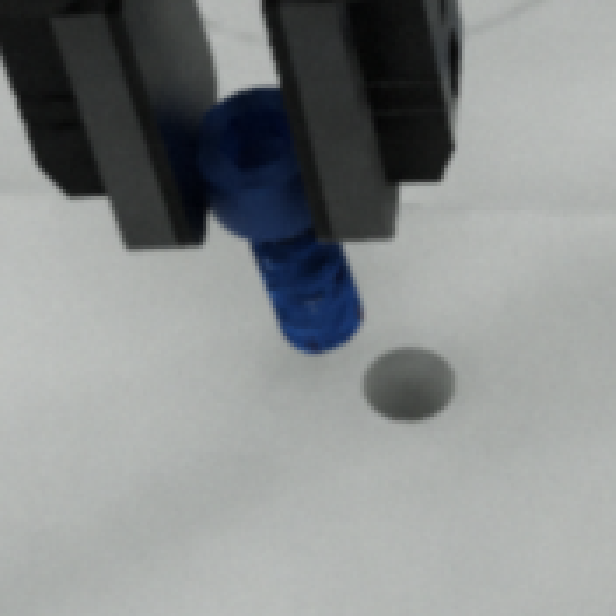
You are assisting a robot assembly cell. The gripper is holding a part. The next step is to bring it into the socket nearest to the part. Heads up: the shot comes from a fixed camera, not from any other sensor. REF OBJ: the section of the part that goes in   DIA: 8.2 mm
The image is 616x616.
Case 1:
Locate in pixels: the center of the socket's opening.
(409, 383)

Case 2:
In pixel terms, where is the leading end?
(322, 319)

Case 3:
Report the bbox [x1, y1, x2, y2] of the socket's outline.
[363, 347, 455, 419]

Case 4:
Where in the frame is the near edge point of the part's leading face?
(324, 353)

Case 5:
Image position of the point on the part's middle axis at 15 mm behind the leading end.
(288, 222)

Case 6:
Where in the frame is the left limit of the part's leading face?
(280, 326)

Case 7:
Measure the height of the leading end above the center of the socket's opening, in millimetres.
12.9

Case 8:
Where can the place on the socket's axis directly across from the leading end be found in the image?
(404, 300)

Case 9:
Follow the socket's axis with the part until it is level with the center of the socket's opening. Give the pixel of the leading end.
(328, 402)

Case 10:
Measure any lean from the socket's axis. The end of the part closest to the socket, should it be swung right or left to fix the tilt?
It should be swung left.

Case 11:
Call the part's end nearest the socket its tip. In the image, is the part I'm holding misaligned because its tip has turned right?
Yes

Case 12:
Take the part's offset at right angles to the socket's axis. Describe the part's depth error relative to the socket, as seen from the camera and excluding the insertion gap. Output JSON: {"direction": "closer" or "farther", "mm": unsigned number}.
{"direction": "closer", "mm": 1.6}

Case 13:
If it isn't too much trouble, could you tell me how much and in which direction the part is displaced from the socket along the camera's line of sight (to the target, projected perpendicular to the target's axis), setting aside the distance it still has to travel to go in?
1.6 mm toward the camera

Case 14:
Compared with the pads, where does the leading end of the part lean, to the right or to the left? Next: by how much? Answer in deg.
3 deg right
